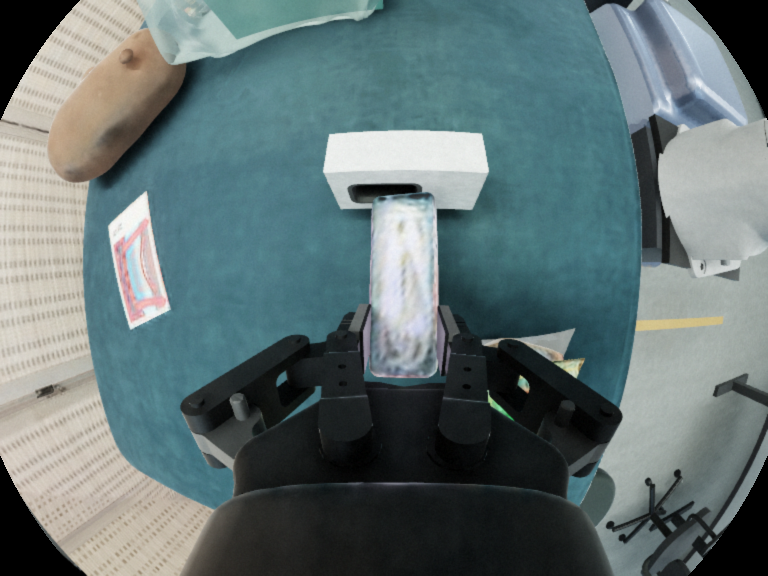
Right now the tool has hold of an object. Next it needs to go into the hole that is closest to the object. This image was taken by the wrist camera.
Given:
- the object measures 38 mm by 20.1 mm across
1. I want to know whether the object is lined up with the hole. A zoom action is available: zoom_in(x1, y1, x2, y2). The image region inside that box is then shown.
zoom_in(200, 150, 510, 460)
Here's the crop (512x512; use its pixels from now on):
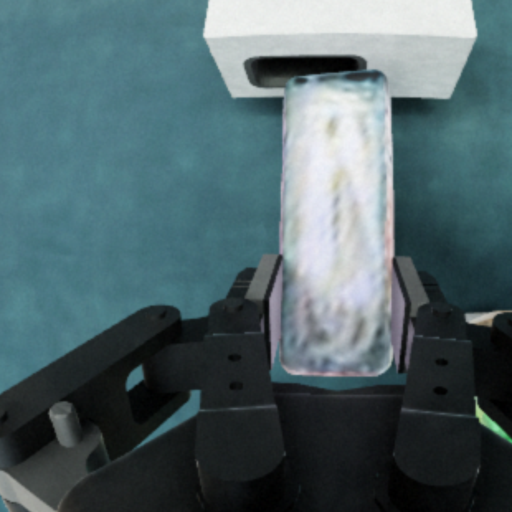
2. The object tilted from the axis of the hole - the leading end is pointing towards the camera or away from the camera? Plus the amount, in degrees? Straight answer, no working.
Away, 1 degree
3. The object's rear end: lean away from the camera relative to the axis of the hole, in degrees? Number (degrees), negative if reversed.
-1
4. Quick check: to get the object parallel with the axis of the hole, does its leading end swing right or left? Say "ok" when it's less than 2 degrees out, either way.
ok
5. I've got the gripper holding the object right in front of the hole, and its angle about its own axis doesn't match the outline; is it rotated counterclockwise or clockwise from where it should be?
It's rotated 11° counterclockwise from where it should be.
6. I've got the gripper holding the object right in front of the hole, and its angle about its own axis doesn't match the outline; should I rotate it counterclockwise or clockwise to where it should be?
Rotate it 11° clockwise.
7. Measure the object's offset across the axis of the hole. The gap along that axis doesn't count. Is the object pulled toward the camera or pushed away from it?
pushed
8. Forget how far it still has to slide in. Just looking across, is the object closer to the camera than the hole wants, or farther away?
farther away
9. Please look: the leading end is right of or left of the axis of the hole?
Right
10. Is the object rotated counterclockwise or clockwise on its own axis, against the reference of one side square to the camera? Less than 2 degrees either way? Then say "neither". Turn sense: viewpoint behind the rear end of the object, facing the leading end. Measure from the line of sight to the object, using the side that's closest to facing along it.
Counterclockwise
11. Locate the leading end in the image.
(337, 81)
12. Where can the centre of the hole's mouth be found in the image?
(305, 72)
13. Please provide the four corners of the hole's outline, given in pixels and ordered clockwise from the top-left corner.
(248, 58), (359, 57), (358, 86), (257, 87)
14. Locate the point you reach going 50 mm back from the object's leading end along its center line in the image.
(338, 211)
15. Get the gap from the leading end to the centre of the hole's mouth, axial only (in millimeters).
1 mm
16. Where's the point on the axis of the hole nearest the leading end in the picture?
(305, 75)
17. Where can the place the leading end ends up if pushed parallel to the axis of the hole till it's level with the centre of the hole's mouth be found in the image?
(337, 78)
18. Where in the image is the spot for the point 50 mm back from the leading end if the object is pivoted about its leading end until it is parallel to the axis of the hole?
(336, 211)
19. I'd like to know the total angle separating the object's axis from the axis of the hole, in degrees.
1 degree
